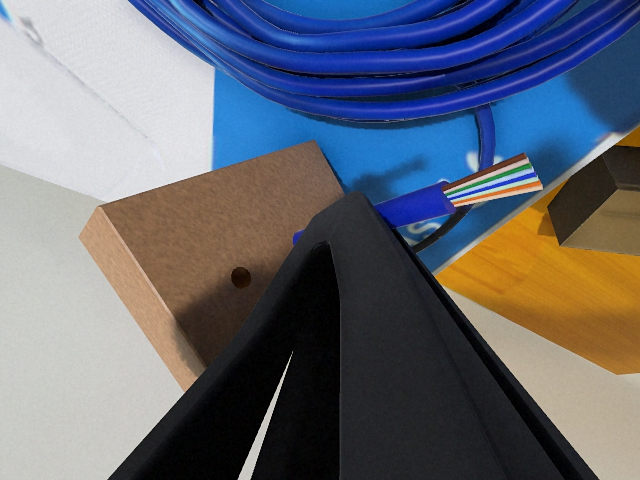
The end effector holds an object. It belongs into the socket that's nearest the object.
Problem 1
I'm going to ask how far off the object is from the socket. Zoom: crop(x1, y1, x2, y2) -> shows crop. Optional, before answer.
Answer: crop(190, 180, 350, 340)
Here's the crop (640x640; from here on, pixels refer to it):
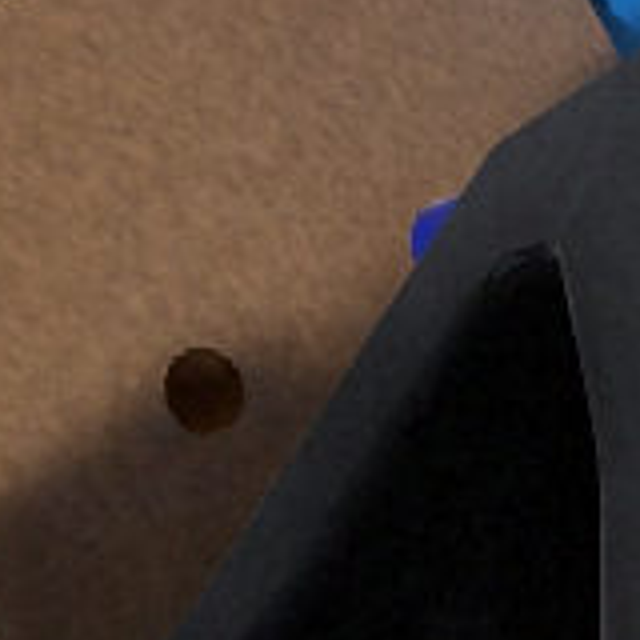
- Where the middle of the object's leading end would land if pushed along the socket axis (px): (184,365)
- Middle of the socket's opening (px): (205,390)
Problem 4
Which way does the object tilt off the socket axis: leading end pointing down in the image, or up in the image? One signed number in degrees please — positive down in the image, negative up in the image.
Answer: -5
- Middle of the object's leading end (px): (445,245)
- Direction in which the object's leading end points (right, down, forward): [-0.66, 0.19, 0.72]
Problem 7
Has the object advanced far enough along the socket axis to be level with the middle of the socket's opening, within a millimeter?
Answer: No
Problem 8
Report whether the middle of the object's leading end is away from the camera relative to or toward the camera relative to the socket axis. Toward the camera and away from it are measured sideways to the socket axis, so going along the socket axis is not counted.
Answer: Toward
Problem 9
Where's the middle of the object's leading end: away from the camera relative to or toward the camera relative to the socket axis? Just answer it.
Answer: Toward
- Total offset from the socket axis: 2.9 mm
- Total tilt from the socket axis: 8 deg
